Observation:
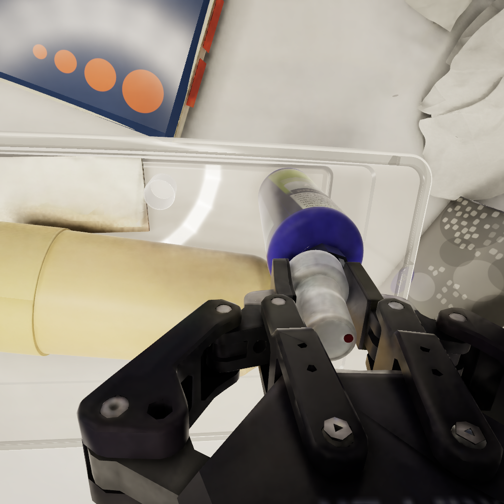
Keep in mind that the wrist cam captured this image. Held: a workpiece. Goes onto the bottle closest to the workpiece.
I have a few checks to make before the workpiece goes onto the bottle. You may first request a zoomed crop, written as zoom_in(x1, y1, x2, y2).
zoom_in(250, 190, 410, 350)
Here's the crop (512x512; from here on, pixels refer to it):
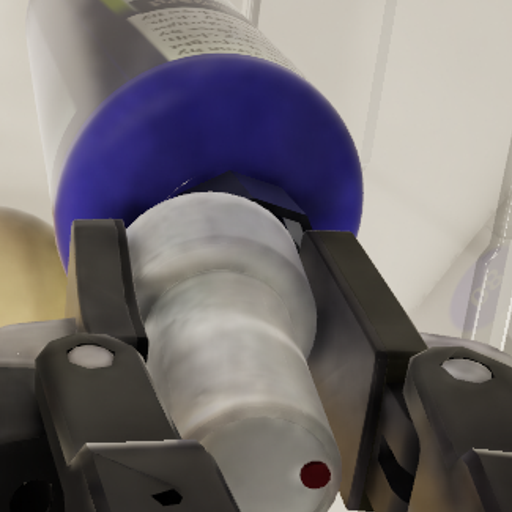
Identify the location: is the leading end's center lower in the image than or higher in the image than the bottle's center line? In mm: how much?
0.2 mm lower
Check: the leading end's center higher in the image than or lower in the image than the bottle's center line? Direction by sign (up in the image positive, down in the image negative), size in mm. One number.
-0.2
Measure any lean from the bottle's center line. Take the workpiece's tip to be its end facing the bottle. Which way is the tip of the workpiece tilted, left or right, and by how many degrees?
Right, 6 degrees
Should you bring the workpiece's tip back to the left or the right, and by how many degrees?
The left, 6°
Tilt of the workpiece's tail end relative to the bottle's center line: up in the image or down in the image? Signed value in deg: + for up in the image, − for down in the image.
-2
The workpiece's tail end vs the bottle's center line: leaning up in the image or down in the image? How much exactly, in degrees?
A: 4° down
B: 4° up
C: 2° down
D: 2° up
C
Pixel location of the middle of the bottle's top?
(250, 271)
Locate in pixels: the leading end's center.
(202, 280)
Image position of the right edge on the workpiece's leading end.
(299, 280)
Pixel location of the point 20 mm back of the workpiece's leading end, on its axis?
(226, 350)
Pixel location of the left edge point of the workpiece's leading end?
(104, 280)
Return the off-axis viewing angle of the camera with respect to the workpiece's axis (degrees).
28
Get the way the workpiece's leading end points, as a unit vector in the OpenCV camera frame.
[-0.01, -0.39, 0.92]
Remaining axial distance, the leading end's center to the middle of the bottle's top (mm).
2.1 mm
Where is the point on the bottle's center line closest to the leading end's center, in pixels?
(254, 276)
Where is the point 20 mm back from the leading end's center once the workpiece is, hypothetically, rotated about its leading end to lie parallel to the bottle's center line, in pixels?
(243, 345)
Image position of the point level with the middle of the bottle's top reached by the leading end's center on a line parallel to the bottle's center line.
(198, 274)
